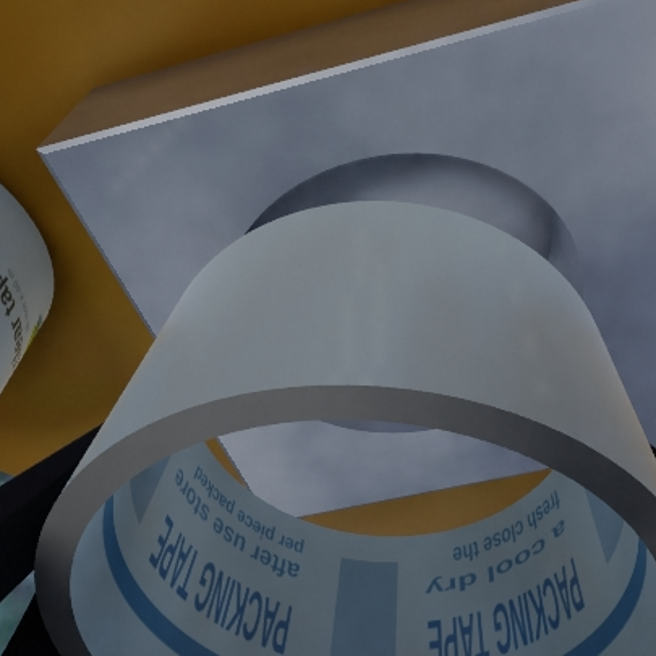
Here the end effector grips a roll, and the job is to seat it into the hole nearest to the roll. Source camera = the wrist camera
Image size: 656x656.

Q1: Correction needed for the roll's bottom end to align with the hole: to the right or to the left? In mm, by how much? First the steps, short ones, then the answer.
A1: Leading end at [380, 403], hole at [404, 315]
Gap along the axis ≈ 36.6 mm
Pushed straight in, it lands at [373, 286]
Its miss has a component of 28.1 px to the left
Scale that way ≈ 4.08 px/mm
Offset = 28.1 / 4.08 = 6.9 mm
So: Right, 6.9 mm

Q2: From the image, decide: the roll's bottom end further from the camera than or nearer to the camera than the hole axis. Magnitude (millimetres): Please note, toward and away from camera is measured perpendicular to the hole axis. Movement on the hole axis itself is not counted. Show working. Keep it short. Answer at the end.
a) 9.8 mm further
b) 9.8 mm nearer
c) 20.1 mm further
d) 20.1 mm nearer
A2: Leading end at [380, 403], hole at [404, 315]
Gap along the axis ≈ 36.6 mm
Pushed straight in, it lands at [373, 286]
Its miss has a component of 31.2 px nearer to the camera
Scale that way ≈ 3.17 px/mm
Offset = 31.2 / 3.17 = 9.8 mm
So: b

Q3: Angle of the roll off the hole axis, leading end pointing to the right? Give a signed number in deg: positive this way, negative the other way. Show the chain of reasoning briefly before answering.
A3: Leading end at [380, 403]
30 mm back along its center line: [371, 540]
If it were straight, that would be at [390, 554]
The difference has a component of 17.5 px to the left
At about 6.6 px/mm, that's 17.5 / 6.6 = 2.7 mm
Its tail end leans asin(2.7 / 30) = 5° that way, so its leading end points to the right
So: +5

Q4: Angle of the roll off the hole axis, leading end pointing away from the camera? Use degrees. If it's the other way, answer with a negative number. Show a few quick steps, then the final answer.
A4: If it were straight, the roll would be seen about 48° from end-on
It's seen about 42° from end-on
Its tail end leans 48 - 42 = 6° nearer to the camera, so its leading end points further from the camera
So: +6
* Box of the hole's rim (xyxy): [224, 153, 582, 432]
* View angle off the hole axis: 41°
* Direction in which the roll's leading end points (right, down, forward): [0.06, -0.46, 0.89]
